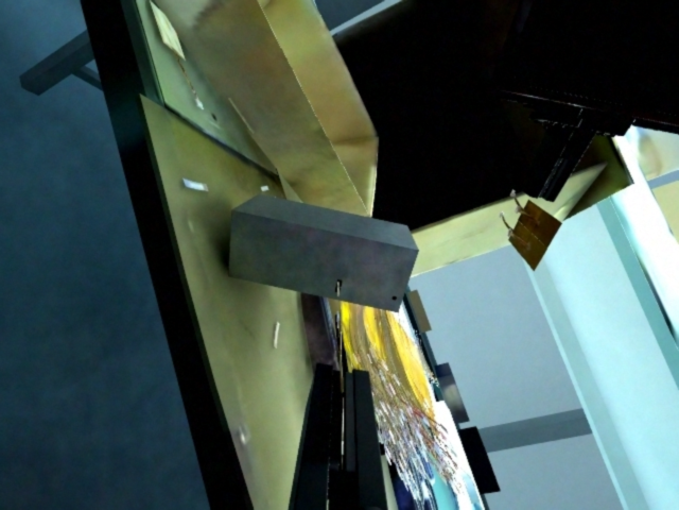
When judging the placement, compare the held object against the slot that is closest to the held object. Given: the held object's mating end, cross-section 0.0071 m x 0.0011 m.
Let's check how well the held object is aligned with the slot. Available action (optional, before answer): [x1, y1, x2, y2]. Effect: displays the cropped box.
[290, 220, 400, 330]
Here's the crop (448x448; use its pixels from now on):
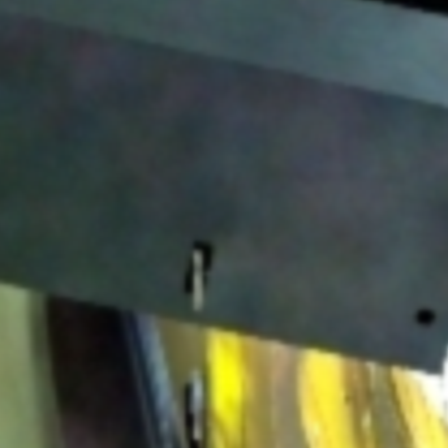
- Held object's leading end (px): [197, 270]
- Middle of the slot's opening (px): [199, 268]
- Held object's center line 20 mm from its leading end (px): [199, 336]
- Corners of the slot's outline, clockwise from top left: [195, 242], [214, 246], [202, 294], [184, 290]
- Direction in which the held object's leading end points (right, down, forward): [-0.01, -0.38, 0.92]
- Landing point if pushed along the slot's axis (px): [198, 267]
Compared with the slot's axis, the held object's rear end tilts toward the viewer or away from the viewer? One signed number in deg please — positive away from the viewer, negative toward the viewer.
-1
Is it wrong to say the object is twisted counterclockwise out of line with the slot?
No
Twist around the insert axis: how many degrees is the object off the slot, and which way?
12°, counterclockwise
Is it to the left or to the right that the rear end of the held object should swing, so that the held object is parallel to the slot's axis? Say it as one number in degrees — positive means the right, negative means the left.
-5
